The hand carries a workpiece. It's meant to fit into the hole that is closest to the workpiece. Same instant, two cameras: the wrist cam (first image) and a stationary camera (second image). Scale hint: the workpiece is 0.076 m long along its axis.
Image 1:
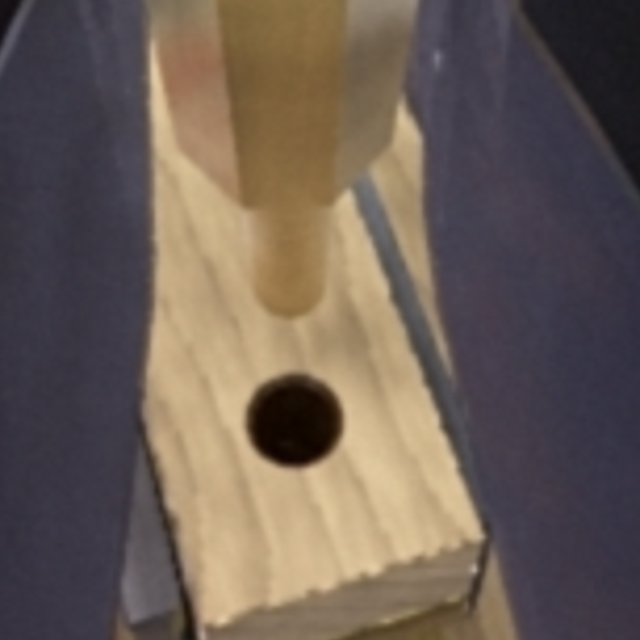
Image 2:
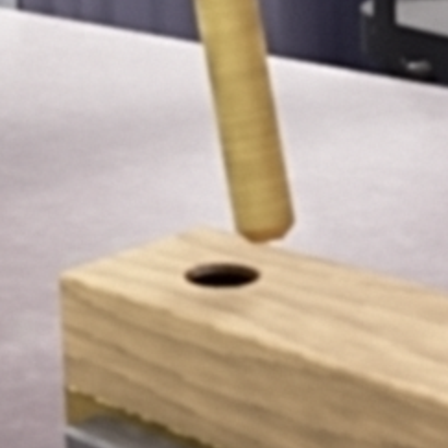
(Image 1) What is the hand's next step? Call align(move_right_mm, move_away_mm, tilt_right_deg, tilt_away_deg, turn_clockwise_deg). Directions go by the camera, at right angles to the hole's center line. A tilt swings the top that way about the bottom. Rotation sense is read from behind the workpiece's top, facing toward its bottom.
align(0.3, -8.6, 0, 16, 0)
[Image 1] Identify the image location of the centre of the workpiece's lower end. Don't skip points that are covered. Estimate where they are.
(288, 284)
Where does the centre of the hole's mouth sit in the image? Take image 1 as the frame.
(294, 419)
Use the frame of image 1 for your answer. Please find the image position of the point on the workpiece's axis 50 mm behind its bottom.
(282, 56)
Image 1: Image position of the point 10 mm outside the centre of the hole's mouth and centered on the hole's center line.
(293, 361)
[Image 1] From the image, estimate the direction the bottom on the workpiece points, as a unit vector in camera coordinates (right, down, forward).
[0.00, 0.41, 0.91]
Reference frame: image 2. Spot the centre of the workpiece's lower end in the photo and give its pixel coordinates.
(267, 241)
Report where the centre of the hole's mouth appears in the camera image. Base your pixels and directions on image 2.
(221, 274)
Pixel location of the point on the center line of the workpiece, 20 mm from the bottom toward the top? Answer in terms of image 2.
(232, 37)
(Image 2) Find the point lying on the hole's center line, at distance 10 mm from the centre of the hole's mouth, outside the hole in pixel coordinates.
(218, 179)
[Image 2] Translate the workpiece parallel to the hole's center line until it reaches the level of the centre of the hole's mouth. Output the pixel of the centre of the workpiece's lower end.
(269, 299)
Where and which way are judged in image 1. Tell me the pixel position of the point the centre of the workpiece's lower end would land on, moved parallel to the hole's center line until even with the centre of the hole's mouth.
(289, 318)
